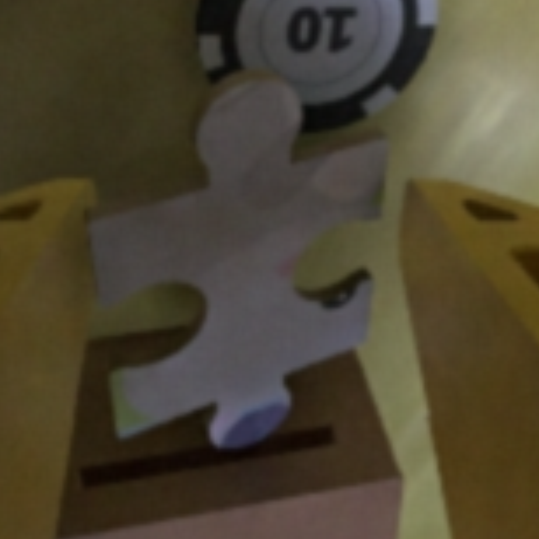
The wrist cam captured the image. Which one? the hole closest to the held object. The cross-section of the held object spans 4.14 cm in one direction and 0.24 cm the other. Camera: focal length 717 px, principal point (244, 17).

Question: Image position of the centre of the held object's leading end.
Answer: (248, 436)
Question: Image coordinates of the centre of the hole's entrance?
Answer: (209, 456)
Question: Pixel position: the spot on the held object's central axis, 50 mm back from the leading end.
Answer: (247, 206)
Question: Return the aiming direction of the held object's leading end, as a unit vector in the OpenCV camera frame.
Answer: [0.00, 0.88, 0.47]
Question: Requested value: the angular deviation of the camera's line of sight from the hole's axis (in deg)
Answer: 34.0°
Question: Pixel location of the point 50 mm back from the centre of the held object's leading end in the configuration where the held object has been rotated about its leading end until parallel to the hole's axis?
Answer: (242, 192)
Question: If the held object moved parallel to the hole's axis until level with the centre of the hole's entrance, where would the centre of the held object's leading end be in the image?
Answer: (248, 446)
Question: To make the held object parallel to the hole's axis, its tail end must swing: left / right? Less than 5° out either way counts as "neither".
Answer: neither
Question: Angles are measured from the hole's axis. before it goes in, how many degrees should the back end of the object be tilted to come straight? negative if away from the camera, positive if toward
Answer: -3.4°
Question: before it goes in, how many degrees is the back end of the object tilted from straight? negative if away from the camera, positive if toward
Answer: +3.4°
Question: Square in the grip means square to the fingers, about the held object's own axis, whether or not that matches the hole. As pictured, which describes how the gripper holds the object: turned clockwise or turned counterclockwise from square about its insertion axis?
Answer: It's held turned counterclockwise from square.
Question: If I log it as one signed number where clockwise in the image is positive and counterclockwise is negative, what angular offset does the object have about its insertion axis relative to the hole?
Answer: -13.3°
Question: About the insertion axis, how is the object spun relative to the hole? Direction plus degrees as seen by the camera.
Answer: CCW 13.3°
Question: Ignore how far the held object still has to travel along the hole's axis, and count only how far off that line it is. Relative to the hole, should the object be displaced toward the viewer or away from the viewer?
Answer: Toward the viewer
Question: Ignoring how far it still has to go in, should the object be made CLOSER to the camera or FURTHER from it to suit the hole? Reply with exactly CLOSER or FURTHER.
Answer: CLOSER
